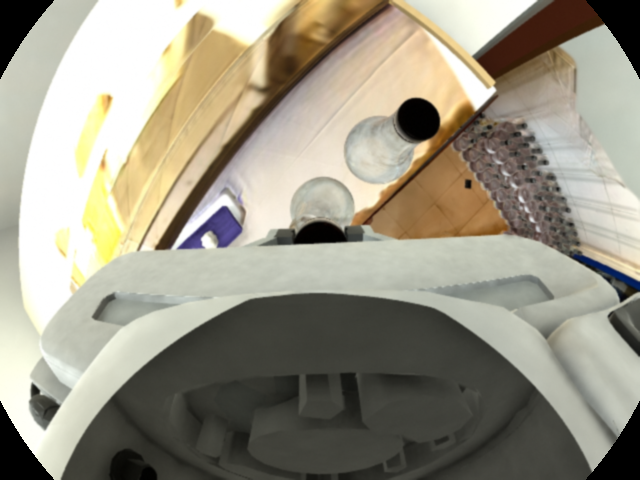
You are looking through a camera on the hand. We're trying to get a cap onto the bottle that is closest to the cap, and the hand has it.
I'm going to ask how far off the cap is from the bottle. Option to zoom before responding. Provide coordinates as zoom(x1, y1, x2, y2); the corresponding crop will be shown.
zoom(250, 180, 370, 300)
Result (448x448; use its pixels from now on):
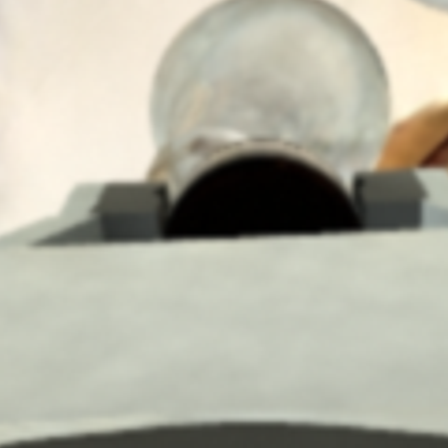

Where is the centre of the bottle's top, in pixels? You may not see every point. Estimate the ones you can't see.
[203, 211]

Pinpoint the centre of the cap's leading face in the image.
[262, 230]

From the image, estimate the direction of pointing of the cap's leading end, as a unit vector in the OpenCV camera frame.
[-0.01, -0.24, 0.97]

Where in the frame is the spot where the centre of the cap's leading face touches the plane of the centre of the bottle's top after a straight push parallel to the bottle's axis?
[273, 201]

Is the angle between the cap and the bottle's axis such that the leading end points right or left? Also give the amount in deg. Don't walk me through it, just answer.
Left, 5.4°

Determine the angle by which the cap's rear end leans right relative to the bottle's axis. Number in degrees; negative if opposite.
5.4

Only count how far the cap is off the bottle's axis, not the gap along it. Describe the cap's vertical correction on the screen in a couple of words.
Move it down

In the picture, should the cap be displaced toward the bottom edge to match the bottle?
Yes
